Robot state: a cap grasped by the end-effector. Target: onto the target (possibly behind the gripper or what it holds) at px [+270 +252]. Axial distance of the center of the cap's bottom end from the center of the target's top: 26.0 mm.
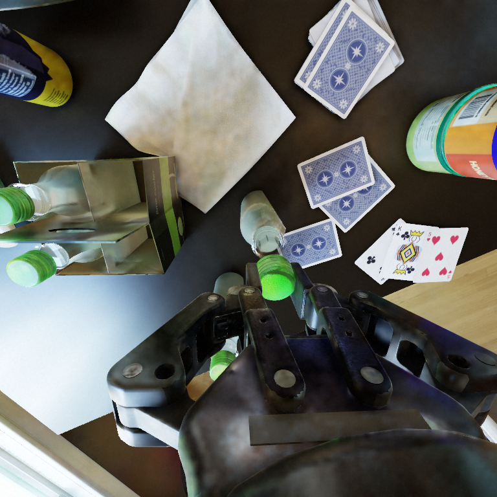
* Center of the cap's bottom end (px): [272, 269]
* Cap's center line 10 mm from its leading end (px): [274, 278]
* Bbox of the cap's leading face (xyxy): [254, 253, 291, 284]
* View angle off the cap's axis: 37°
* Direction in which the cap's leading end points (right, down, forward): [-0.06, -0.51, 0.86]
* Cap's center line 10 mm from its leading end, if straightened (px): [274, 276]
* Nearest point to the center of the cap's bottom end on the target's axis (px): [274, 267]
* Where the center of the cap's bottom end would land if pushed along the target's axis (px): [268, 254]
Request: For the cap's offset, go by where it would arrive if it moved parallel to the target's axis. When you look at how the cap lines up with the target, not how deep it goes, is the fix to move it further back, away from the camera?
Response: No
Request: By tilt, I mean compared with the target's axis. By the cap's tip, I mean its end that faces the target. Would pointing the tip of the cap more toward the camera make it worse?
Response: Yes
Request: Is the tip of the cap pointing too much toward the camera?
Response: Yes
